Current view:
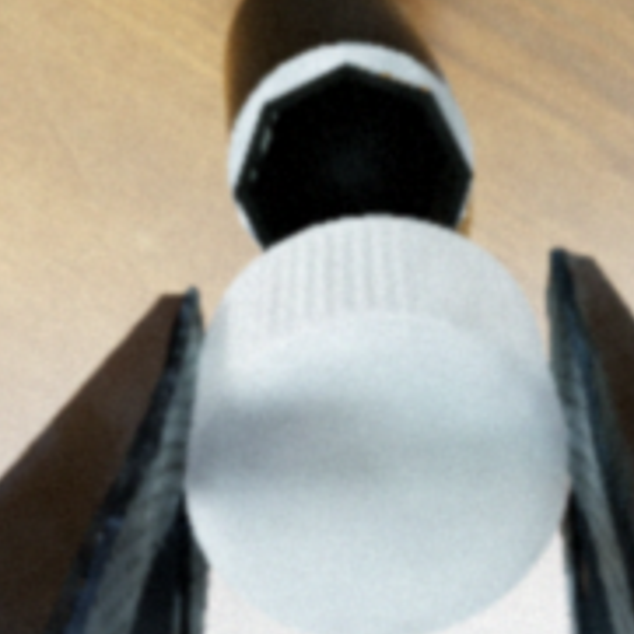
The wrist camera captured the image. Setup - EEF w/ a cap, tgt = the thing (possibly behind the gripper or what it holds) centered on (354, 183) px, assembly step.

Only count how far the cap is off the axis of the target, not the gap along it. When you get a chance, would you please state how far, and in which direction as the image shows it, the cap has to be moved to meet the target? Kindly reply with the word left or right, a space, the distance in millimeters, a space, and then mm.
left 1.3 mm
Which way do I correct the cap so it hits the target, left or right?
left
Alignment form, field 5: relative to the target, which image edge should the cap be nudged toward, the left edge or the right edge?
Left edge
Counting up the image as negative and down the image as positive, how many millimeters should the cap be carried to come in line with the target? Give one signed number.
-14.5 mm
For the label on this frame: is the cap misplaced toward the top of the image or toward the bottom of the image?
Bottom
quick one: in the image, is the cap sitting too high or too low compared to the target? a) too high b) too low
b
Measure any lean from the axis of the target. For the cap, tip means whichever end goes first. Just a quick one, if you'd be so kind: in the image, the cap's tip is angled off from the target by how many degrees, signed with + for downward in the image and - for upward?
-15°
